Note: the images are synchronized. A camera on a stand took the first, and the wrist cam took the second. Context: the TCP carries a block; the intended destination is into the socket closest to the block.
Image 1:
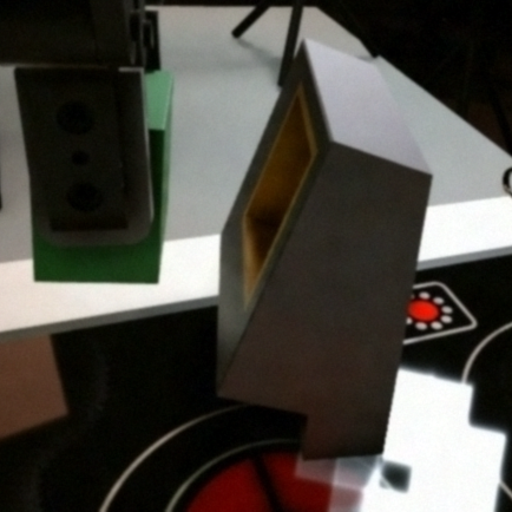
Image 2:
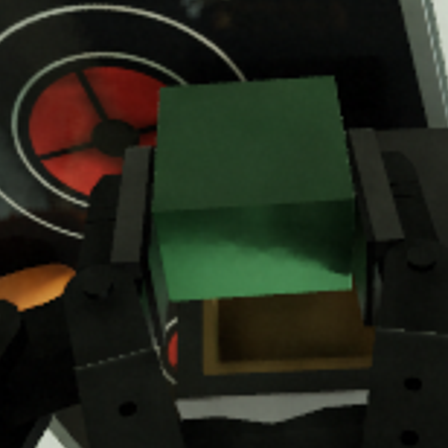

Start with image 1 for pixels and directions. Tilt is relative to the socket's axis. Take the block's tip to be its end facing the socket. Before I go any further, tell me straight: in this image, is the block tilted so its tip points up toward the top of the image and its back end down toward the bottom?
Yes
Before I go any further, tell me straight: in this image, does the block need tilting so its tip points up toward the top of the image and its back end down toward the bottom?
No
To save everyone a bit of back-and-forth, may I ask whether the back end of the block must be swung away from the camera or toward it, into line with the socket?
Toward
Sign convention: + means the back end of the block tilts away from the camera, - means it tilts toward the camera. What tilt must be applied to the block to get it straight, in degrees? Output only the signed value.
-6
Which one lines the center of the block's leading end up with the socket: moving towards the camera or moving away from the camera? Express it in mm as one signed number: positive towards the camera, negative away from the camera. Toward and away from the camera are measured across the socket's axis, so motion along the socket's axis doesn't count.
-7.7
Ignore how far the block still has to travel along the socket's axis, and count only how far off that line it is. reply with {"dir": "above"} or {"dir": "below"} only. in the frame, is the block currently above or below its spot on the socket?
{"dir": "below"}
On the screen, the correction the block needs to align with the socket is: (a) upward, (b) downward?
(a) upward
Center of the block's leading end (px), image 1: [166, 173]
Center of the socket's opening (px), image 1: [274, 189]
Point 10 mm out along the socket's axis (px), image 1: [237, 178]
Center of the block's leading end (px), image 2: [257, 229]
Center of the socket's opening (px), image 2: [295, 281]
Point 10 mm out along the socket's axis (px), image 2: [295, 263]
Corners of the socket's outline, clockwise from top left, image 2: [213, 212], [368, 206], [384, 355], [214, 363]
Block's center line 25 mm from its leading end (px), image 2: [250, 142]
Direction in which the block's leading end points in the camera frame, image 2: [0.04, 0.70, 0.72]
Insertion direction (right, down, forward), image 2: [0.01, 0.48, 0.88]
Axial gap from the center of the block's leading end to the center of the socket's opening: 27.5 mm
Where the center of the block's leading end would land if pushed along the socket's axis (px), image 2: [260, 282]
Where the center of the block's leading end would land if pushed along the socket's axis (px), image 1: [276, 206]
